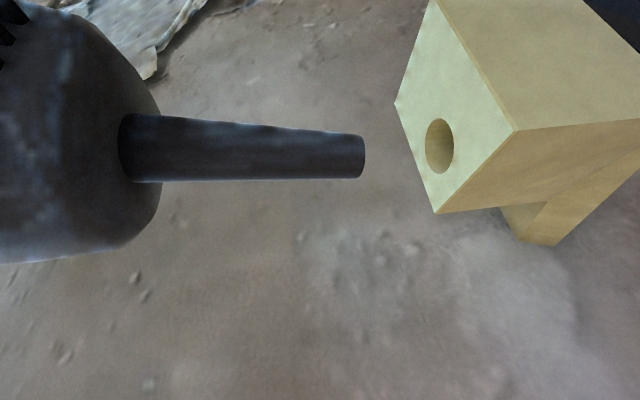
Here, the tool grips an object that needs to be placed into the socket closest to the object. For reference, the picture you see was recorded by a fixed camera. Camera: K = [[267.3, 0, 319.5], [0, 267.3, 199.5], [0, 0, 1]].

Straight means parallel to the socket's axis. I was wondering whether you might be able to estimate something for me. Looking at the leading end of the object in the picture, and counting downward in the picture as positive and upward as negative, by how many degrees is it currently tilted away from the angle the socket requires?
+8°
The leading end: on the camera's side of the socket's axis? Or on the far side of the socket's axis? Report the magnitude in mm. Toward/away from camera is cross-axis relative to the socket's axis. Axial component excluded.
0.5 mm to the camera's side
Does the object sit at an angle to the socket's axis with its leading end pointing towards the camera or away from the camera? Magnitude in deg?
5° away
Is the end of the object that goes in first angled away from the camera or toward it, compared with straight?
away
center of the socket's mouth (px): (437,146)
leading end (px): (359,157)
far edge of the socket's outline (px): (424,148)
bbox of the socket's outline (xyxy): [424, 118, 454, 174]
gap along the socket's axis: 22.4 mm
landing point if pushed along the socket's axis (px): (438,148)
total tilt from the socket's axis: 9°
